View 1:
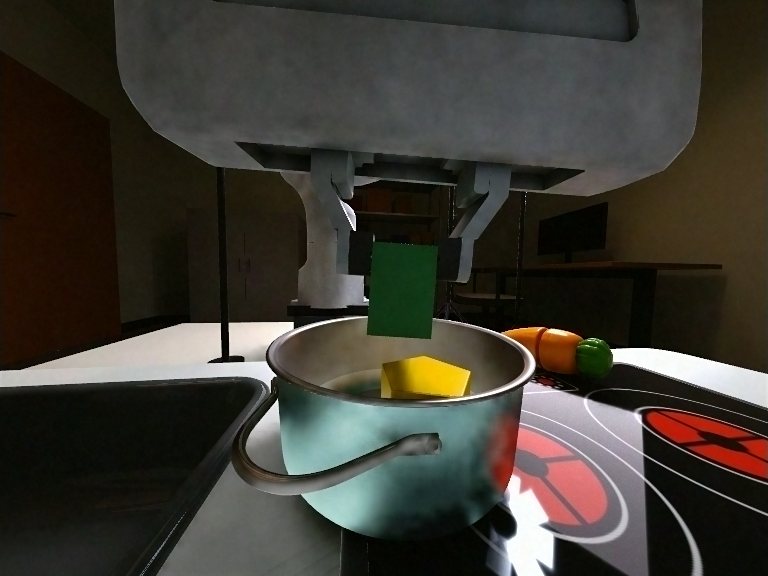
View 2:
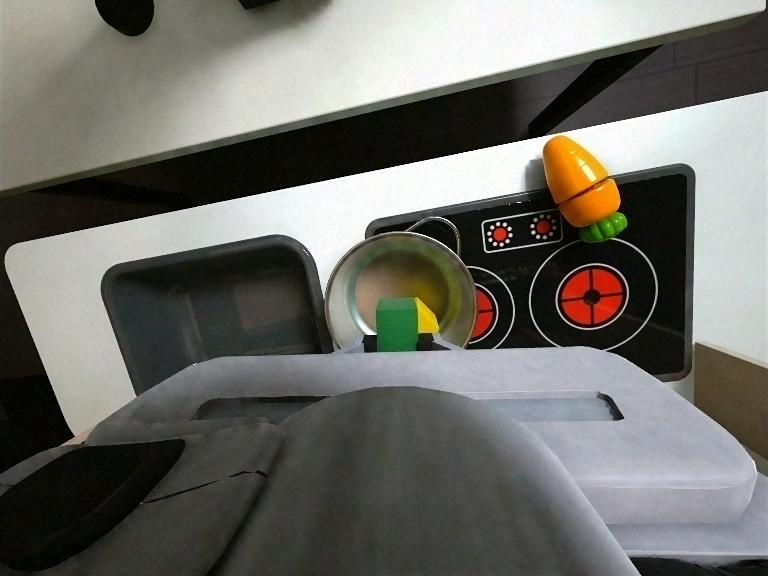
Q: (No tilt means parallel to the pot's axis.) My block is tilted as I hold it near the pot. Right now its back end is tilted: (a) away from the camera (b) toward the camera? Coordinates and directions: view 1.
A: a
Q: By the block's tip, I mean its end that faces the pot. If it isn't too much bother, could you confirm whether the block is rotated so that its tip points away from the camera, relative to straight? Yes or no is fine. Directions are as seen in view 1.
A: No
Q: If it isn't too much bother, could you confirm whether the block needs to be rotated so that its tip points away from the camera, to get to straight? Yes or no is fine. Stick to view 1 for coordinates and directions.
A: Yes
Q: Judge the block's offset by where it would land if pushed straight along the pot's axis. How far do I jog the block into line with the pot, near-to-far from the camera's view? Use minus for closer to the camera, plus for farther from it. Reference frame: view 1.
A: +7 mm
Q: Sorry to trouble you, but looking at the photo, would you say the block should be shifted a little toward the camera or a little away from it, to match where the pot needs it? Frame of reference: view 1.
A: away
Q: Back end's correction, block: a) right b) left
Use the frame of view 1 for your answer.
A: b
